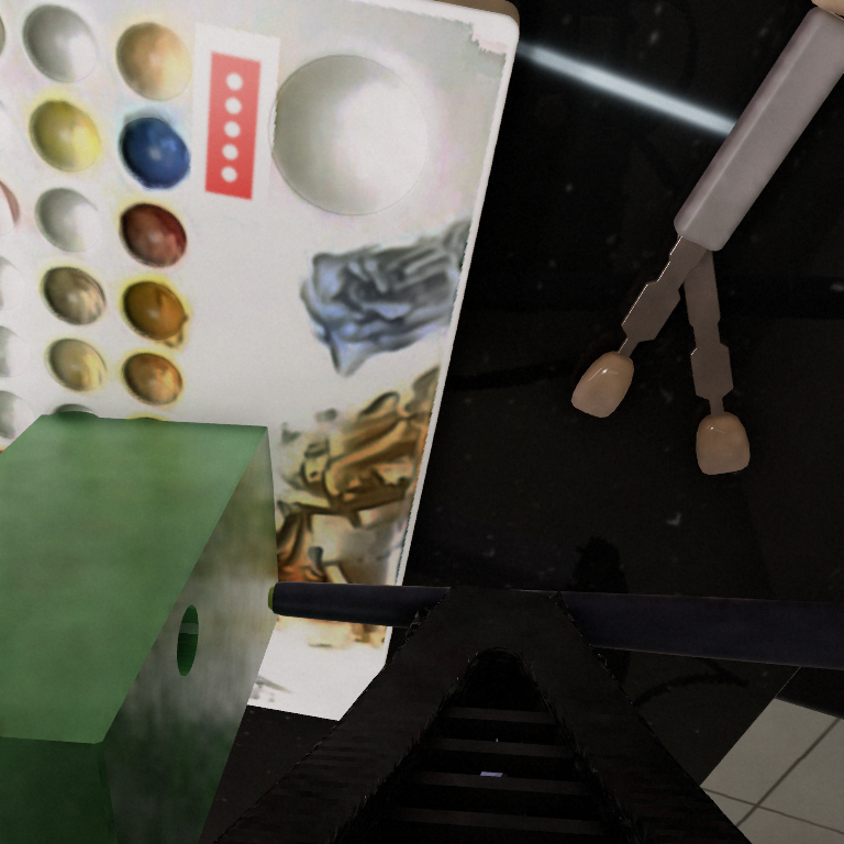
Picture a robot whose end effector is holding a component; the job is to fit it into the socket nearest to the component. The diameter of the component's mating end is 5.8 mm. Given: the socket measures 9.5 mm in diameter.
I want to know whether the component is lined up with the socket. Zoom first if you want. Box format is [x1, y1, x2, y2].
[120, 454, 510, 844]
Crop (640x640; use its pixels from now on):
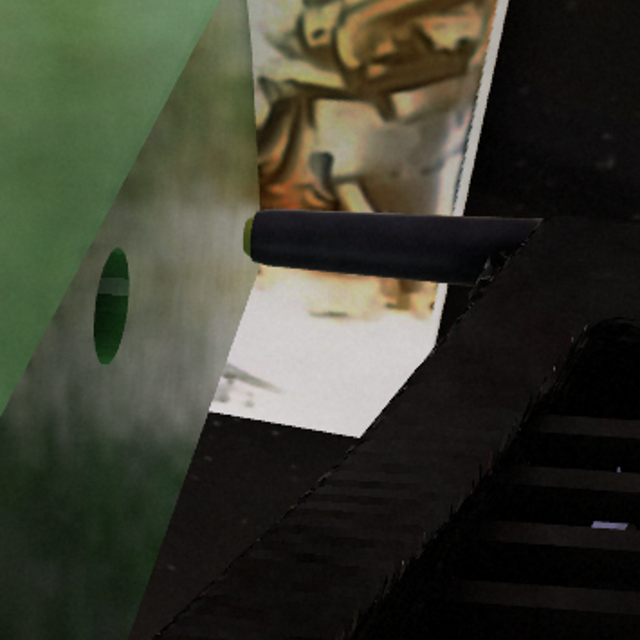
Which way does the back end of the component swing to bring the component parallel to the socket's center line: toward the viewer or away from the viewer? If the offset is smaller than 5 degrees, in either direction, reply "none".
none
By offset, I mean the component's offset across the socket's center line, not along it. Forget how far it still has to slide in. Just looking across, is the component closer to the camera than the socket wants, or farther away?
farther away
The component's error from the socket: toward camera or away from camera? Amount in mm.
Away from camera, 7.5 mm.
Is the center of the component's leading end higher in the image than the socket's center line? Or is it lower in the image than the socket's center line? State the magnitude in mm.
Higher, 6.5 mm
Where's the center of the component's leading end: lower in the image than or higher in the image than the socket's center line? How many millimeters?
Higher, 6.5 mm
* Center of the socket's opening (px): [112, 306]
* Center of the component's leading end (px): [246, 235]
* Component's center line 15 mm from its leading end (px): [416, 247]
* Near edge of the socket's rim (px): [94, 306]
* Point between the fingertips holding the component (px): [622, 261]
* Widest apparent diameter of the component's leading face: 54 px
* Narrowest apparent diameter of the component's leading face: 11 px
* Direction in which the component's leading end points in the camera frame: [-1.00, -0.05, 0.07]
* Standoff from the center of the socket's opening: 9.1 mm
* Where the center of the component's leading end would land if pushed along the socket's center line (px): [144, 229]
